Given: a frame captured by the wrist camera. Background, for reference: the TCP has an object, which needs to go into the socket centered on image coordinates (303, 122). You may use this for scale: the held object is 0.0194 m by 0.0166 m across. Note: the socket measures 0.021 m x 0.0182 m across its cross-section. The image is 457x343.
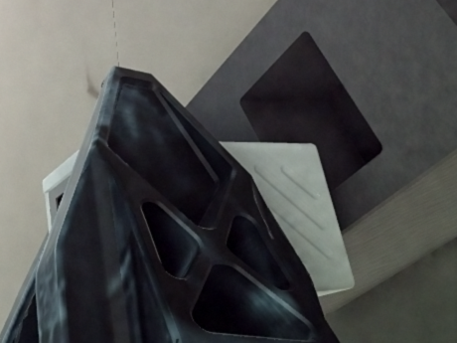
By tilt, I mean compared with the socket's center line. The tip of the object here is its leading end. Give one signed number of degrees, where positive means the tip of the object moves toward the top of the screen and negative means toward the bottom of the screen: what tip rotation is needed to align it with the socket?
5
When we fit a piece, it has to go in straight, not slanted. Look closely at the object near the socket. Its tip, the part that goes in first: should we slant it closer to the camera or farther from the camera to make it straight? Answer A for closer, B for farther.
B
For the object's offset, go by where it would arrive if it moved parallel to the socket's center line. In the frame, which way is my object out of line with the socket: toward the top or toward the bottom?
bottom
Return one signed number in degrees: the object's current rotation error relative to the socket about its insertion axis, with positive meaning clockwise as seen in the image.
13
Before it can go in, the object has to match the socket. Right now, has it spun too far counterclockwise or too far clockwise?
clockwise
